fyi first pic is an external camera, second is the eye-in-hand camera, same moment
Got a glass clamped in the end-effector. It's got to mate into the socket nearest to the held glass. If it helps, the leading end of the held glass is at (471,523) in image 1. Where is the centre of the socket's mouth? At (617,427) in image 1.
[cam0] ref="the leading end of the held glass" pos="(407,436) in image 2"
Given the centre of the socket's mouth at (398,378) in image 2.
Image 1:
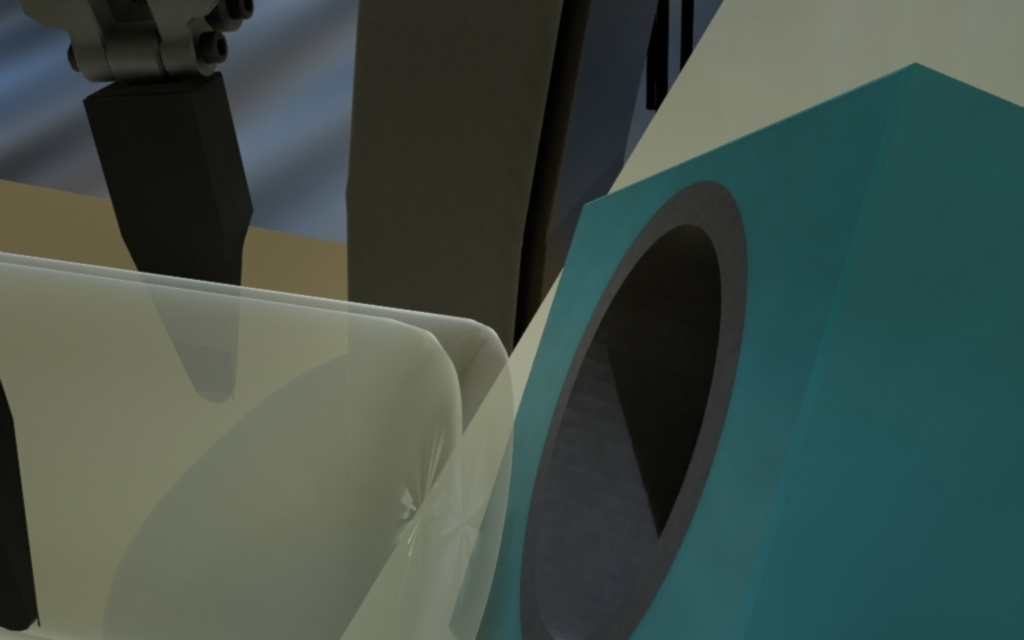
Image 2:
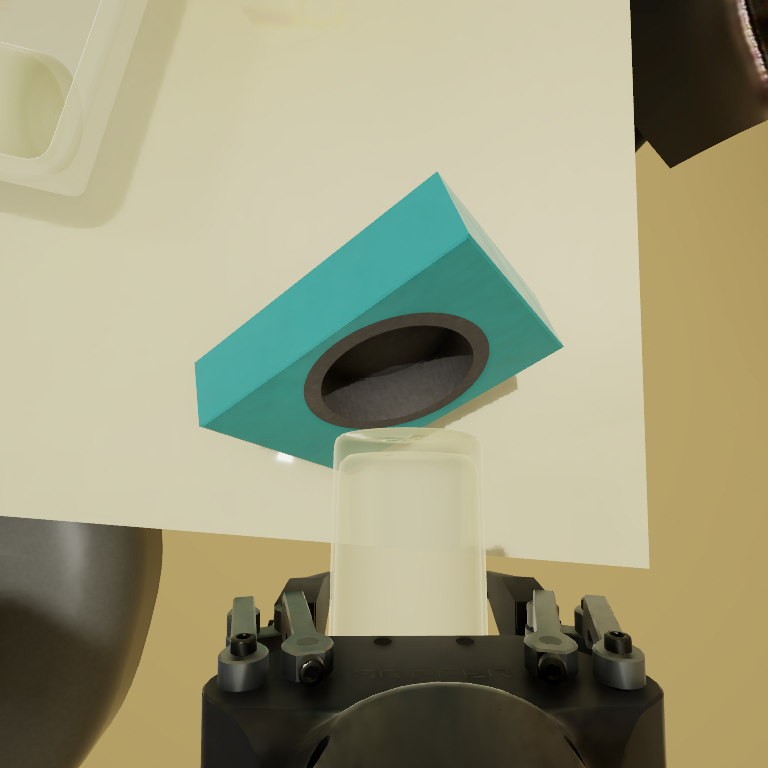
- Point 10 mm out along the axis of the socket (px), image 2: (405,398)

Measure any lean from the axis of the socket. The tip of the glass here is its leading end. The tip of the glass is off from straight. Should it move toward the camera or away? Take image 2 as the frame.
away
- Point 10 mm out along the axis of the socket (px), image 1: (554,406)

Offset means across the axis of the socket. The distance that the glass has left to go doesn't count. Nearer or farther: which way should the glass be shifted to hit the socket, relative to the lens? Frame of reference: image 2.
Nearer
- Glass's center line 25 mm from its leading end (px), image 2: (407,495)
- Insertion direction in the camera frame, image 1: [0.93, 0.32, 0.19]
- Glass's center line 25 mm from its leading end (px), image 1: (319,496)

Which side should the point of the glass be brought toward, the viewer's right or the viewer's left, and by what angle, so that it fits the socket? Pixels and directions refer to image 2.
The viewer's left, 18°

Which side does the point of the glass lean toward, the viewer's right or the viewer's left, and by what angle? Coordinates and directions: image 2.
The viewer's right, 18°
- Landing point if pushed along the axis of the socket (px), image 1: (551,547)
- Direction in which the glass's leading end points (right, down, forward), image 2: [0.01, -0.98, 0.22]
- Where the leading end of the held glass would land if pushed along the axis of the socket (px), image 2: (399,409)
